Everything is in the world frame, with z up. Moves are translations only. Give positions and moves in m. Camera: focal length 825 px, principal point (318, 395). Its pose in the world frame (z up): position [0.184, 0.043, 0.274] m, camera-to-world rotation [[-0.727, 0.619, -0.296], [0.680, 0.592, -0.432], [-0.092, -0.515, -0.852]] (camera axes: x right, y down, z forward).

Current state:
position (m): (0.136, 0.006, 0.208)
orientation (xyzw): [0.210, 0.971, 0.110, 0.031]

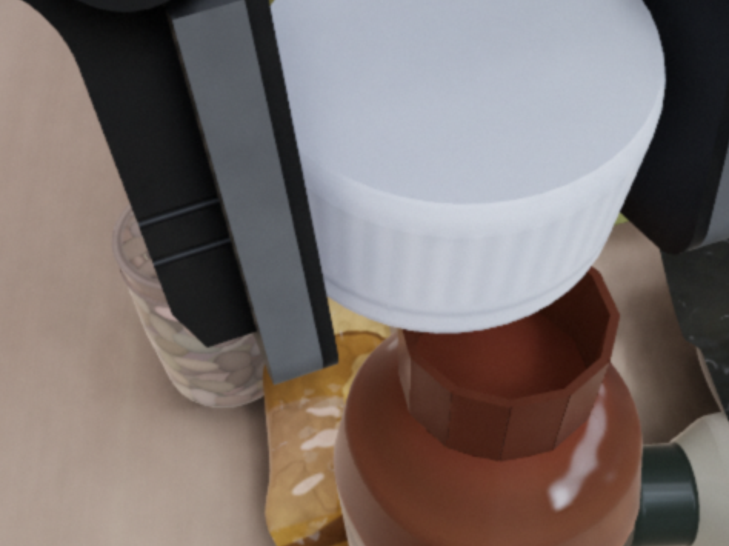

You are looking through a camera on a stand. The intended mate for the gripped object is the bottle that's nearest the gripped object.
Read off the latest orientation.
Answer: [0.210, 0.971, 0.110, 0.031]
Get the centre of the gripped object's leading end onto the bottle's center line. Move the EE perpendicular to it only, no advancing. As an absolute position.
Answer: (0.122, 0.009, 0.208)
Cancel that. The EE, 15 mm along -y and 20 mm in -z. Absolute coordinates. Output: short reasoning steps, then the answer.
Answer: Now at (0.136, 0.006, 0.208)
Move by (0.000, -0.015, -0.020)
x: 0.136 + 0.000 = 0.136
y: 0.006 - 0.015 = -0.009
z: 0.208 - 0.020 = 0.188
Answer: (0.136, -0.009, 0.188)
